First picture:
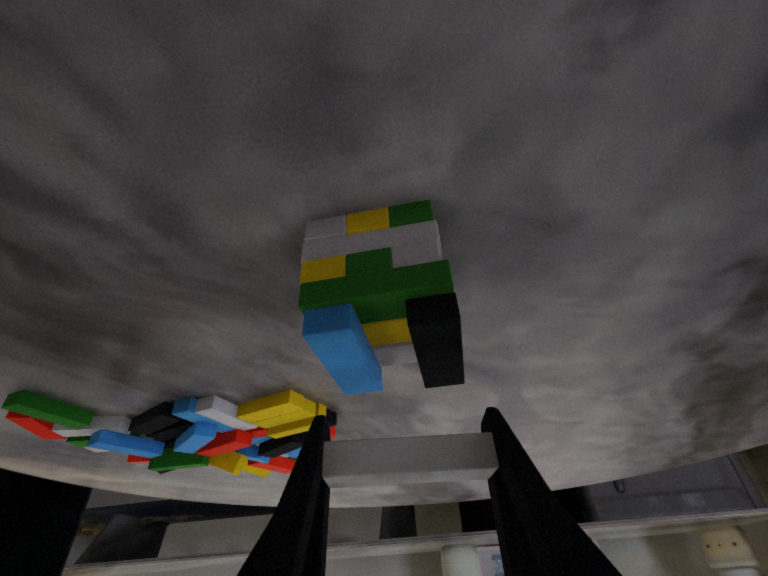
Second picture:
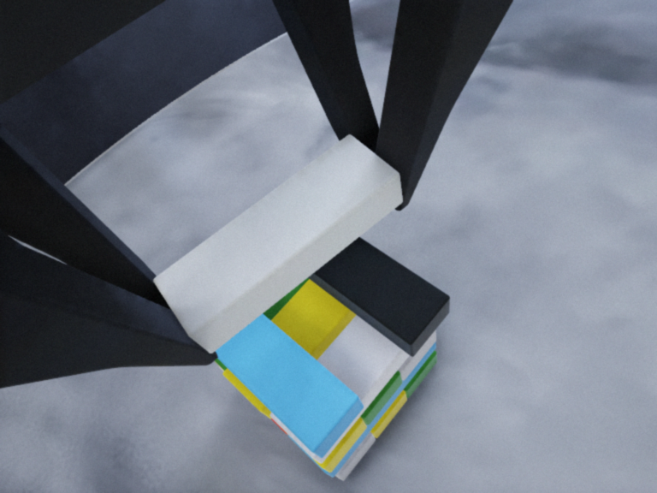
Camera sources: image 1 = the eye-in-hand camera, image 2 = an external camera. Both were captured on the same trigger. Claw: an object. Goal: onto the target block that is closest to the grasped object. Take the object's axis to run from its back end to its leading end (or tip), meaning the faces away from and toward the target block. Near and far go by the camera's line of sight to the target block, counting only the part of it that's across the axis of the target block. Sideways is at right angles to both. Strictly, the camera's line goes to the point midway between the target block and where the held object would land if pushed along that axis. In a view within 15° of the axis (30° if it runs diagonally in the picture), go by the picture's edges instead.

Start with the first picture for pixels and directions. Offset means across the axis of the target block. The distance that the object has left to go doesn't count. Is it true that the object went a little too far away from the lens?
Yes
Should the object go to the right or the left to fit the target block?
It should go to the left.
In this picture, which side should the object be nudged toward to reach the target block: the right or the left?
It should be nudged toward the left.
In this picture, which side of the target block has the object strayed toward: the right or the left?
It has strayed toward the right.
